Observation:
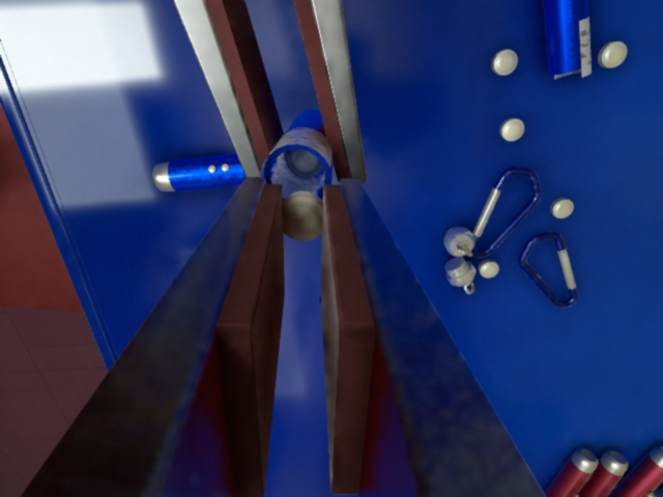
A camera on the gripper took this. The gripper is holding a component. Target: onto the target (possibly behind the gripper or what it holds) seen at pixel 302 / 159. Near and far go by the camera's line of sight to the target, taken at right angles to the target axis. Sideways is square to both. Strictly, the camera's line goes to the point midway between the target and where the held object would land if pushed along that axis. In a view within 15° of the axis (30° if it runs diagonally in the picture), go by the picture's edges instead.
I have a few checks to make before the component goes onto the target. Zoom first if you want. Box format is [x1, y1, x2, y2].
[210, 110, 360, 260]
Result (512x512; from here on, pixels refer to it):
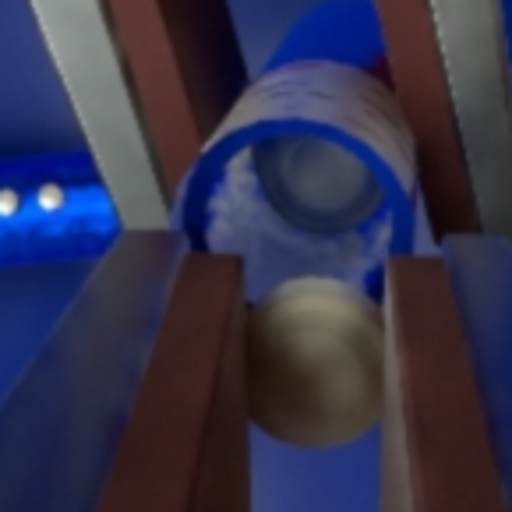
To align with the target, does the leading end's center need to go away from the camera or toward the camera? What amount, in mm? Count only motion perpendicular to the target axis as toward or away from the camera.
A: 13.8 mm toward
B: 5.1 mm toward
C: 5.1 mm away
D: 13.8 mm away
B
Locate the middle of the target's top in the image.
(314, 170)
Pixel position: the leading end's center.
(316, 353)
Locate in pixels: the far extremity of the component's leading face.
(289, 424)
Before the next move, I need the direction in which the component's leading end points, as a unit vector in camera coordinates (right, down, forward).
[-0.04, -0.44, 0.90]
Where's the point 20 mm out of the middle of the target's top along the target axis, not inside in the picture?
(273, 260)
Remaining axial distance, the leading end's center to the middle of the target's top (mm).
Hard to tell when looking along the axis: about 12 to 23 mm. A look from the side would settle it.
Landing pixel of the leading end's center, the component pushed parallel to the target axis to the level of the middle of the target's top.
(342, 262)
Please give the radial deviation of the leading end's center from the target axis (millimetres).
6.3
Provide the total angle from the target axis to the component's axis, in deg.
4
